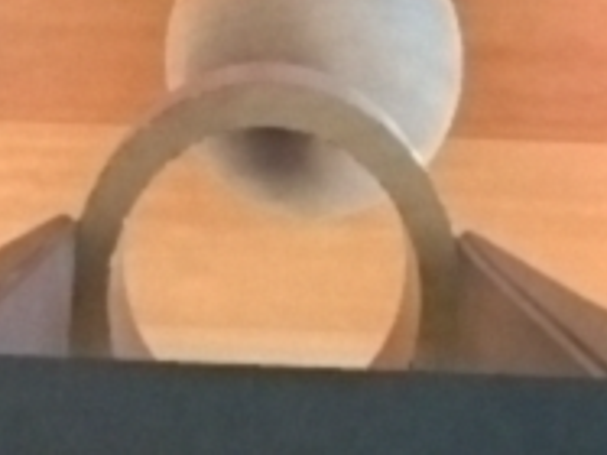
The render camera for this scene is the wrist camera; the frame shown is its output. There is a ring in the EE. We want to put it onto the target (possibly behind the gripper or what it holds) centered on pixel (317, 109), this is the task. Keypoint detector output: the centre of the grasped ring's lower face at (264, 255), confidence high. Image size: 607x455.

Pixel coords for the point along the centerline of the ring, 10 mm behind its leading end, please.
(264, 280)
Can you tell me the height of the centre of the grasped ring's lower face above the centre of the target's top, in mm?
14.0 mm
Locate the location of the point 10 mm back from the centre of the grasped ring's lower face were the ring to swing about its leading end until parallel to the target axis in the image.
(263, 302)
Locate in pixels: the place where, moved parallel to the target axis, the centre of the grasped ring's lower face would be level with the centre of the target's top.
(265, 199)
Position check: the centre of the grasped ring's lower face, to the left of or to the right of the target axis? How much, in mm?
Left, 6.7 mm
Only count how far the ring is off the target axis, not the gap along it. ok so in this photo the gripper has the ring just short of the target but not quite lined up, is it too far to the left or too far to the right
too far to the left
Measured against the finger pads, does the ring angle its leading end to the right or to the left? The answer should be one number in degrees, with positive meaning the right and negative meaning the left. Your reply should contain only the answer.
+0.2
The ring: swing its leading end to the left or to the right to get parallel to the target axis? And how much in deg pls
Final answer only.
Right, 0.7 degrees
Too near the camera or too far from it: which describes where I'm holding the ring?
Too far from it.
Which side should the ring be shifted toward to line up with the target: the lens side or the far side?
the lens side
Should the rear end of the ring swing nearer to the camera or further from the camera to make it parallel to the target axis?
Further
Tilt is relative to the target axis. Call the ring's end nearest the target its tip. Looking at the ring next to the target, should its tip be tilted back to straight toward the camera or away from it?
Its tip should be tilted back toward the camera.
